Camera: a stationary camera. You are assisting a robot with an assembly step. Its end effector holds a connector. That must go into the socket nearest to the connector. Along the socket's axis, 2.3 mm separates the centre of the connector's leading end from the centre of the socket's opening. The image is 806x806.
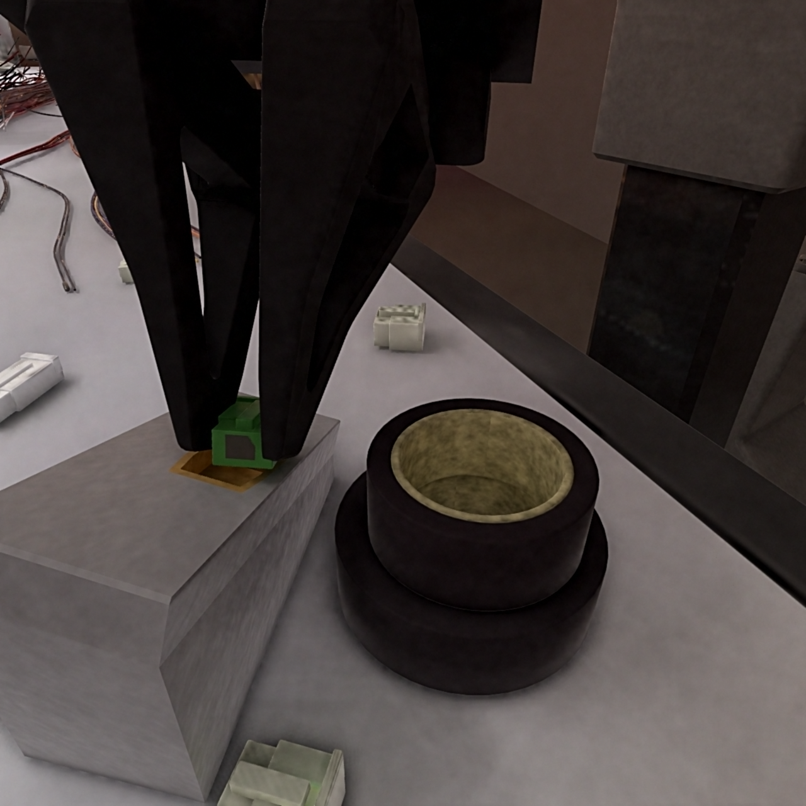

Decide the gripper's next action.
Swing the connector's back end 10° to the right and 2° toward the viewer, pivoting on its leading end. Roll it 7° clockwise, as seen from its back end. Shift the connector 4 mm to the left and 1 mm toward the viewer. Then push it straight in.
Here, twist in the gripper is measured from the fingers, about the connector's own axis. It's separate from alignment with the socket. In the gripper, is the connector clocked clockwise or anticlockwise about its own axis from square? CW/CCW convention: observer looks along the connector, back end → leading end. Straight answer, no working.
Anticlockwise
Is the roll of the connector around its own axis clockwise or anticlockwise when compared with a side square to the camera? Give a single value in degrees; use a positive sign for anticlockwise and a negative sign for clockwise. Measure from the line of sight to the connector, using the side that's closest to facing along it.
-15
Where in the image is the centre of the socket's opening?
(233, 459)
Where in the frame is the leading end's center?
(256, 452)
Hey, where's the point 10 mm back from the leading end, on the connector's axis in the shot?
(256, 407)
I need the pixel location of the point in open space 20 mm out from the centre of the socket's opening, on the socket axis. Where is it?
(249, 371)
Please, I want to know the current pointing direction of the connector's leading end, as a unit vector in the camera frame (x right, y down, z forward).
[-0.06, 0.96, 0.26]
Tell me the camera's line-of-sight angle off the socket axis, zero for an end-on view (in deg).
67
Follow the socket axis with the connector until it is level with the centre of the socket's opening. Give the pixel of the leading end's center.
(254, 461)
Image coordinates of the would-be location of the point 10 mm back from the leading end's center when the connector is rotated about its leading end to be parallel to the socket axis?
(264, 408)
